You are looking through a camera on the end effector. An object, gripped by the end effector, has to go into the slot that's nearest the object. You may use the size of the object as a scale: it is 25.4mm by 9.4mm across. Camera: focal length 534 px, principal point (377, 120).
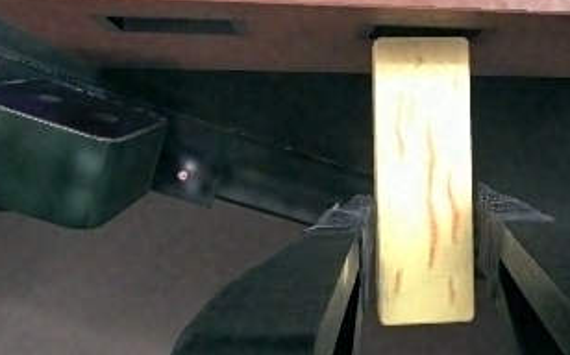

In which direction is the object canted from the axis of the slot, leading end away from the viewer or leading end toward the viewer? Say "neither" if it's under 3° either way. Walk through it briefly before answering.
If it were straight, the object would be seen about 76° from end-on
It's seen about 81° from end-on
Its tail end leans 81 - 76 = 5° away from the viewer, so its leading end points toward the viewer
Answer: Toward
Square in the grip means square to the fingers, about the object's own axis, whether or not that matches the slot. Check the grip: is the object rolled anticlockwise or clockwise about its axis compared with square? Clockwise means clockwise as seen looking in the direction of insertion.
Clockwise
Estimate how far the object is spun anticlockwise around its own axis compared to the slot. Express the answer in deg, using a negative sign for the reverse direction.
4
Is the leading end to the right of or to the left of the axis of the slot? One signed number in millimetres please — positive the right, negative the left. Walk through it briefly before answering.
Leading end at (419, 39), slot at (424, 34)
Gap along the axis ≈ 1.3 mm
Pushed straight in, it lands at (419, 34)
Its miss has a component of 5.6 px to the left
Scale that way ≈ 3.69 px/mm
Offset = 5.6 / 3.69 = 1.5 mm
Answer: -1.5
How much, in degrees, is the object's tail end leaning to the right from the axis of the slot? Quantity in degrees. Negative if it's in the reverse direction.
0
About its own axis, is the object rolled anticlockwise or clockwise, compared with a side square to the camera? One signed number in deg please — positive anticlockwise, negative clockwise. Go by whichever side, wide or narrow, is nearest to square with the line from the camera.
-9
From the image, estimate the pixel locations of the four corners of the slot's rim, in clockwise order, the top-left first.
(374, 25), (484, 29), (469, 41), (368, 38)
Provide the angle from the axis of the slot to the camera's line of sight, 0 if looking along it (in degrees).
75
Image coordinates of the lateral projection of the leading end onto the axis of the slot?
(424, 39)
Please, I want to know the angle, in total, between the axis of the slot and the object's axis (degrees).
5
